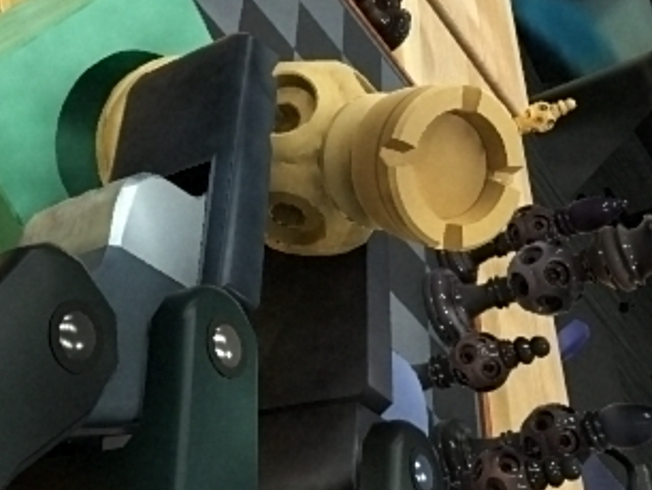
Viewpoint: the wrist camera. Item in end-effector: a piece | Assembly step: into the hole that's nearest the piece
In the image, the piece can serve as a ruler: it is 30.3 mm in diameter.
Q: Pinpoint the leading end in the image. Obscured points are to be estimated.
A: (174, 143)

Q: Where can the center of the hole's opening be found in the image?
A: (136, 141)

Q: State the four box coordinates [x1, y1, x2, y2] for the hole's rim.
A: [55, 49, 210, 232]

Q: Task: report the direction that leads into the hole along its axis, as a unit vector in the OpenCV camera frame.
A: [-0.55, 0.02, 0.83]

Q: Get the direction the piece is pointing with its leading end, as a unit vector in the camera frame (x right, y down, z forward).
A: [-0.38, 0.05, 0.92]

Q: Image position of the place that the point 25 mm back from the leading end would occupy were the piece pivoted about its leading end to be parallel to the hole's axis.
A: (267, 150)

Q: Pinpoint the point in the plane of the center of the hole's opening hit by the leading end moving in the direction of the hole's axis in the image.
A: (132, 140)

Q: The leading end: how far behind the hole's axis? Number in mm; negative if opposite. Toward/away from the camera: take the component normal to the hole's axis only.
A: -0.9

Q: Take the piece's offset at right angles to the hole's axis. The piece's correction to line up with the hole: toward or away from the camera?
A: Away

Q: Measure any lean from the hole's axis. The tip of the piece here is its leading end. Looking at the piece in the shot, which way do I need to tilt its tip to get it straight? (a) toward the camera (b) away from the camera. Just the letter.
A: a
